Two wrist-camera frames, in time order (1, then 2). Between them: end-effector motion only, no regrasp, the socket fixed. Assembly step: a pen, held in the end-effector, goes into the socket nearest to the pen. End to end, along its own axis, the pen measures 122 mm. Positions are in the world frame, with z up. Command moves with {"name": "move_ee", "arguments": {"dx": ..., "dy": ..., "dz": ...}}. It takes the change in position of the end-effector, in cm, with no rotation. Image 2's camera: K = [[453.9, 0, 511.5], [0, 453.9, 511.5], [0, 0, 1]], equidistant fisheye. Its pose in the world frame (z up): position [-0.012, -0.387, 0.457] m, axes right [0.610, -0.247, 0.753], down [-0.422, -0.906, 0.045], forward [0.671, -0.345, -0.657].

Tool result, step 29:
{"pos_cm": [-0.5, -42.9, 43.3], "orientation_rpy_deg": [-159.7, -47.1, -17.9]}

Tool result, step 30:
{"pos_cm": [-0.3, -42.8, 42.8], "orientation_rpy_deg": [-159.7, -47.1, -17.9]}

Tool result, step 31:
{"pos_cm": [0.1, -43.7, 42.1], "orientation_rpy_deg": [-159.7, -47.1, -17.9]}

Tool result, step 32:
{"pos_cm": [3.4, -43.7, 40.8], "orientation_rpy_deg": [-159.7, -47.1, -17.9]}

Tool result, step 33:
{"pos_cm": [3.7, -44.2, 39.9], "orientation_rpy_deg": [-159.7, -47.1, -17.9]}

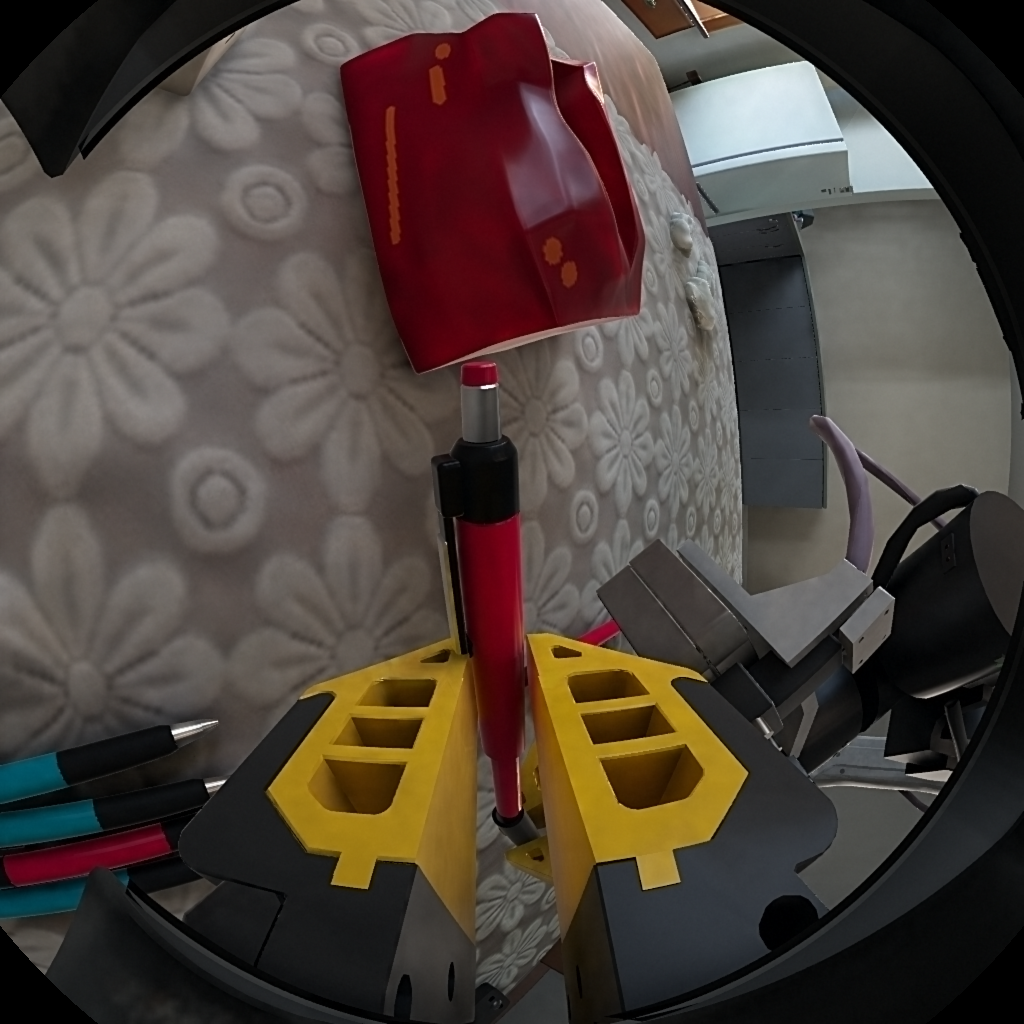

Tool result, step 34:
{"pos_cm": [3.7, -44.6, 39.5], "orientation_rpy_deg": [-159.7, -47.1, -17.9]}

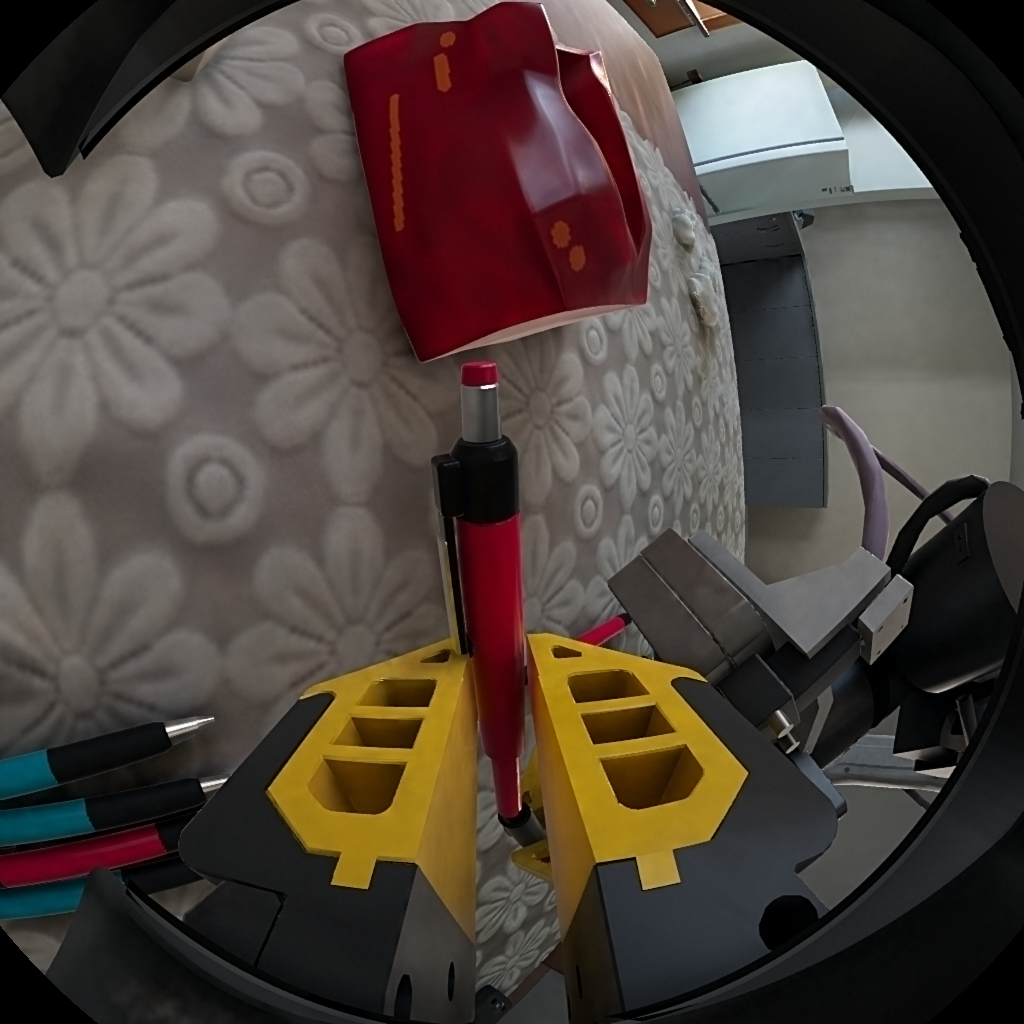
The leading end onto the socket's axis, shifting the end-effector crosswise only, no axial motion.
{"name": "move_ee", "arguments": {"dx": 0.0, "dy": 0.0, "dz": 0.0}}
